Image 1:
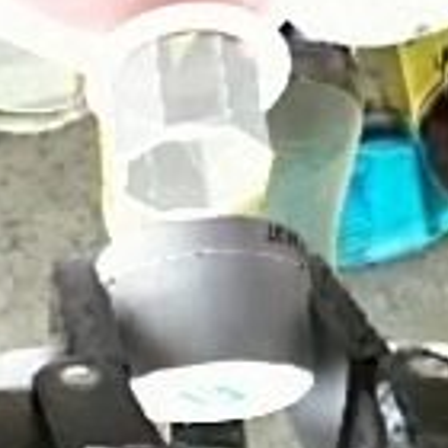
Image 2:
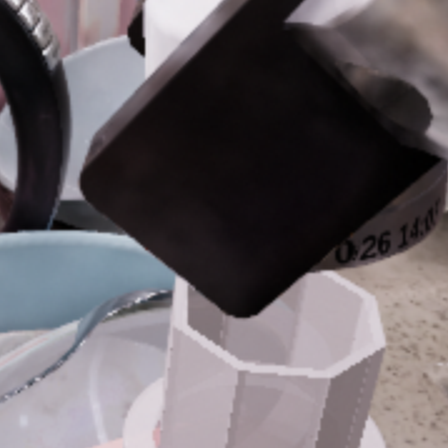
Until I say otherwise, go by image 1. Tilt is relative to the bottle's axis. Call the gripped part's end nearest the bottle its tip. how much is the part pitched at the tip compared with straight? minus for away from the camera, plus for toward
+8°

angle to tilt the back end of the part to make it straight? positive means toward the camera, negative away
+8°

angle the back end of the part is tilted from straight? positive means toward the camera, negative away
-8°
